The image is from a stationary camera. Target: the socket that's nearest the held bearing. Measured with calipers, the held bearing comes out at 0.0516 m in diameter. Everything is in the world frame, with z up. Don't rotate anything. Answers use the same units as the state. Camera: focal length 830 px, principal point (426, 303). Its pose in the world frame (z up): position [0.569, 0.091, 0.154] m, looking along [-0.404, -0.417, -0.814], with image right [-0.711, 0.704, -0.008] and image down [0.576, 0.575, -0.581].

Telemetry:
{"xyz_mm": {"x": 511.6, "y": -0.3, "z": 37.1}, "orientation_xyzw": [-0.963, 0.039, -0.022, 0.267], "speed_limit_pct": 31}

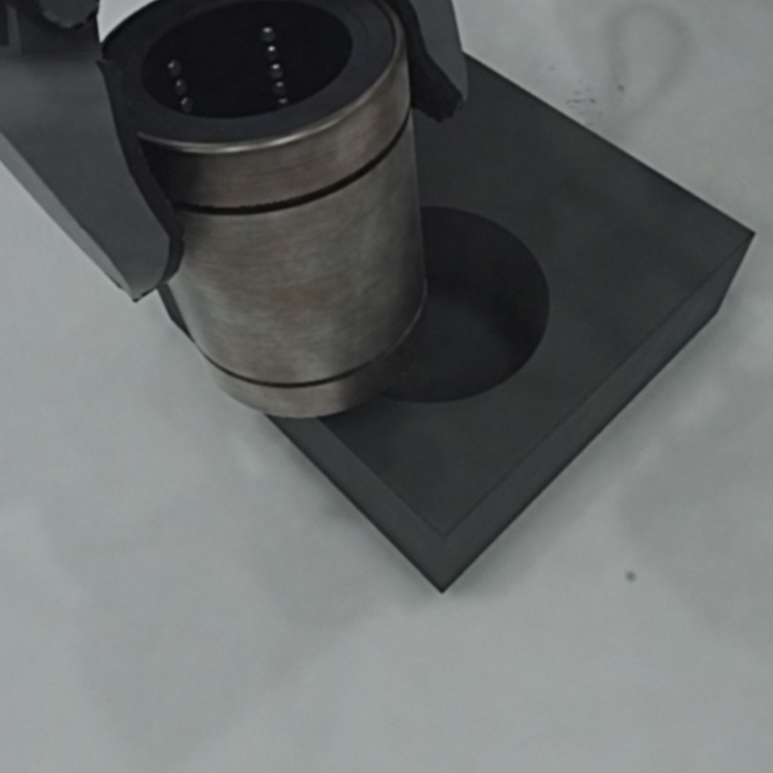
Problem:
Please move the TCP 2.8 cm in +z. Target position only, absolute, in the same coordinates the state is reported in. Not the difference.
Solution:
{"x": 511.6, "y": -0.3, "z": 65.1}
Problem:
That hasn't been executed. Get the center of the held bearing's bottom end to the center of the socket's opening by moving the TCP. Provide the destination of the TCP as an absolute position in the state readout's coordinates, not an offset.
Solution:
{"x": 486.7, "y": 11.1, "z": 33.6}
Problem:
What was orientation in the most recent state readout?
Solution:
[-0.963, 0.039, -0.022, 0.267]
